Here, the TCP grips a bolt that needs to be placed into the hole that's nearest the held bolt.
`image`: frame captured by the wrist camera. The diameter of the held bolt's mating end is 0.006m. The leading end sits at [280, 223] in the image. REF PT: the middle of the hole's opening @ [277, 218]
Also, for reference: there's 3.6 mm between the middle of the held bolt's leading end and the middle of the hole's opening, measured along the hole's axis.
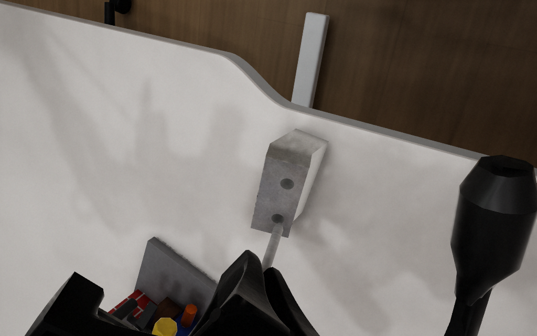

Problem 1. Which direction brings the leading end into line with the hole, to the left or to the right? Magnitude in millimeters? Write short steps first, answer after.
Leading end at [280, 223], hole at [277, 218]
Gap along the axis ≈ 3.6 mm
Pushed straight in, it lands at [281, 219]
Its miss has a component of 3.5 px to the right
Scale that way ≈ 1.58 px/mm
Offset = 3.5 / 1.58 = 2.2 mm
So: Left, 2.2 mm
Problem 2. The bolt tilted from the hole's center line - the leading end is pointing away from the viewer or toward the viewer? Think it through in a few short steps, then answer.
If it were straight, the bolt would be seen about 45° from end-on
It's seen about 52° from end-on
Its back end leans 52 - 45 = 7° away from the viewer, so its leading end points toward the viewer
So: Toward
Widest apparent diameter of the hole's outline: 13 px
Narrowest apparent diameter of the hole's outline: 9 px
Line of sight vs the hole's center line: 44°
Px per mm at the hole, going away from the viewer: 1.1
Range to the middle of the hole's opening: 25.9 cm
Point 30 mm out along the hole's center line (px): [269, 254]
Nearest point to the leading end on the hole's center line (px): [276, 222]
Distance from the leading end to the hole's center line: 2.2 mm
